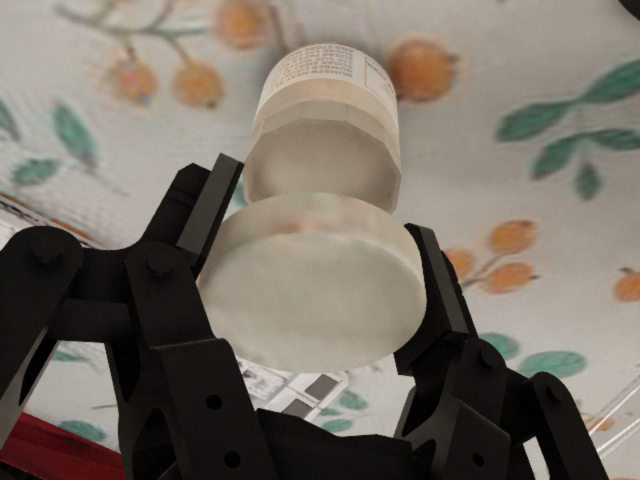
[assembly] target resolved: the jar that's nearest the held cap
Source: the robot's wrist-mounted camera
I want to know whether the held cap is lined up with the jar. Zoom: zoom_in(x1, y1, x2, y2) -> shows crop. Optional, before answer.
zoom_in(160, 0, 510, 350)
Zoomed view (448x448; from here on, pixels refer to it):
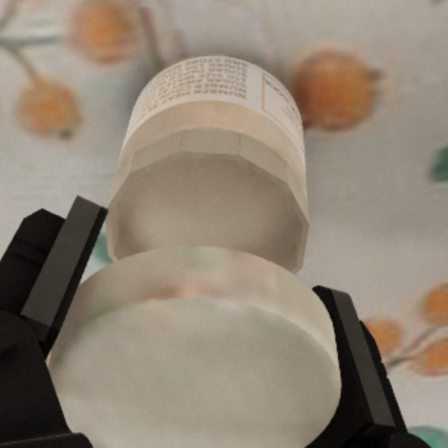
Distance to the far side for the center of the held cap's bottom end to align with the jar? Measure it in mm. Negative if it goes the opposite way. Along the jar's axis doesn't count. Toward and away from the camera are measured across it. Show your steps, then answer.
Leading end at [194, 350], jar at [205, 240]
Gap along the axis ≈ 36.1 mm
Pushed straight on, it lands at [206, 238]
Its miss has a component of 2.4 px to the near side
Scale that way ≈ 3.33 px/mm
Offset = 2.4 / 3.33 = 0.7 mm
Answer: 0.7
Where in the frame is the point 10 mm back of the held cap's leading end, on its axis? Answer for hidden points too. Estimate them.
[194, 390]
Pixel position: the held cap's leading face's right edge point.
[331, 358]
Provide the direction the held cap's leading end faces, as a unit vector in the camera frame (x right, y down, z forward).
[0.00, -0.71, 0.70]
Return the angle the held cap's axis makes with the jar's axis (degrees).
4°
